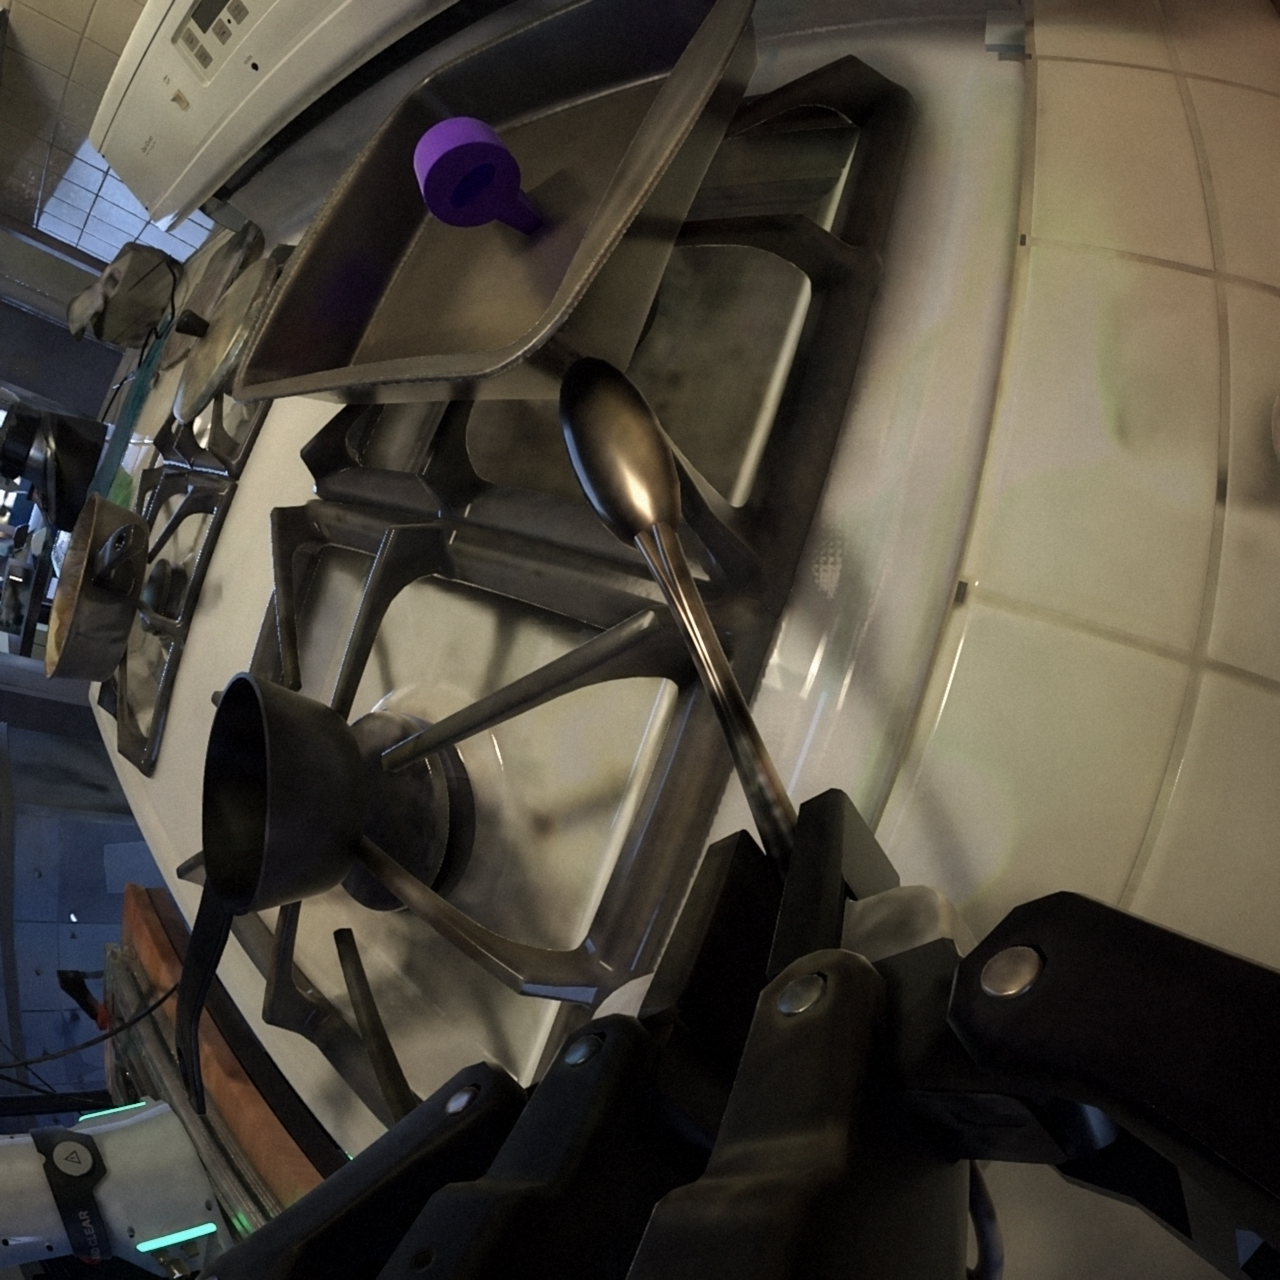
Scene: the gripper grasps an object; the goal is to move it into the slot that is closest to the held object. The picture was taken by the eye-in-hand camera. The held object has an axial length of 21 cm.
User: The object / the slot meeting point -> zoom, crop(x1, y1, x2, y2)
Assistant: crop(110, 150, 730, 770)
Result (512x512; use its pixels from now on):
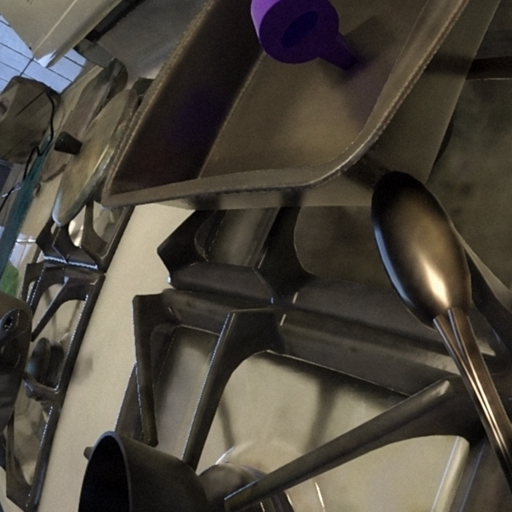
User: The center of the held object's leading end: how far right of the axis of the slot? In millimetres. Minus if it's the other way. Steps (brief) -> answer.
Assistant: Leading end at (383, 176), slot at (299, 29)
Gap along the axis ≈ 124.3 mm
Pushed straight in, it lands at (306, 26)
Its miss has a component of 7.1 px right
Scale that way ≈ 2.21 px/mm
Offset = 7.1 / 2.21 = 3.2 mm
Answer: 3.2
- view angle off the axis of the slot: 23°
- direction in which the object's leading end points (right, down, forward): [-0.35, -0.84, 0.42]
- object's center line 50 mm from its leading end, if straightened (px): (445, 302)
